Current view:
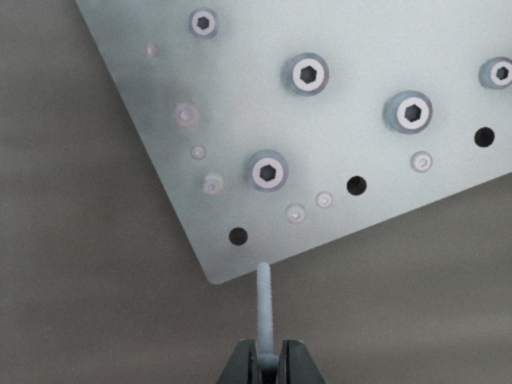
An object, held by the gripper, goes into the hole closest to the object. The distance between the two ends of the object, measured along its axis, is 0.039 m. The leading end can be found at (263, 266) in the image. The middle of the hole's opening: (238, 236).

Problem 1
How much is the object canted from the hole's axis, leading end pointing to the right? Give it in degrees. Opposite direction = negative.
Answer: 0.6
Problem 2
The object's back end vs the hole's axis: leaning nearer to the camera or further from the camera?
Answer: further
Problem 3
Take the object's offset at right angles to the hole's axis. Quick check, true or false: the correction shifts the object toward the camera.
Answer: False
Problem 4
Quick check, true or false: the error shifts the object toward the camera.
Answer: True
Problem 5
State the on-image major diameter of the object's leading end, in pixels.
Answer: 14
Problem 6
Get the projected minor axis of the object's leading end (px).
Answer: 11
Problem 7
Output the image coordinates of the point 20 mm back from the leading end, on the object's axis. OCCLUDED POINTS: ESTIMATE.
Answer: (264, 318)
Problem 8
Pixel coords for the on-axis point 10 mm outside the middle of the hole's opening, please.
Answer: (237, 247)
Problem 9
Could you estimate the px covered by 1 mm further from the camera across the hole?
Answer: 3.1
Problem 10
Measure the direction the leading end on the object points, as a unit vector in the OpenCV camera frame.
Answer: [0.00, -0.44, 0.90]
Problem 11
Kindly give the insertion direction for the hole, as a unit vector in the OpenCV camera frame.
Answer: [-0.01, -0.23, 0.97]
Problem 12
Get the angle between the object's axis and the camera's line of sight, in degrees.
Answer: 34.8
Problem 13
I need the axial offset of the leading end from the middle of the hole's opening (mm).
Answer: 27.5
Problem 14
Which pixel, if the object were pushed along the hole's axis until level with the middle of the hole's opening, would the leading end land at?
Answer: (260, 233)
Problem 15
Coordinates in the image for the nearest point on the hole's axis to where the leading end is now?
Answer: (236, 269)
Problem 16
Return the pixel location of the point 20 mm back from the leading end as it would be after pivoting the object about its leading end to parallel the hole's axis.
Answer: (266, 300)
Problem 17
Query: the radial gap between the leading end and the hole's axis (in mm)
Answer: 7.1
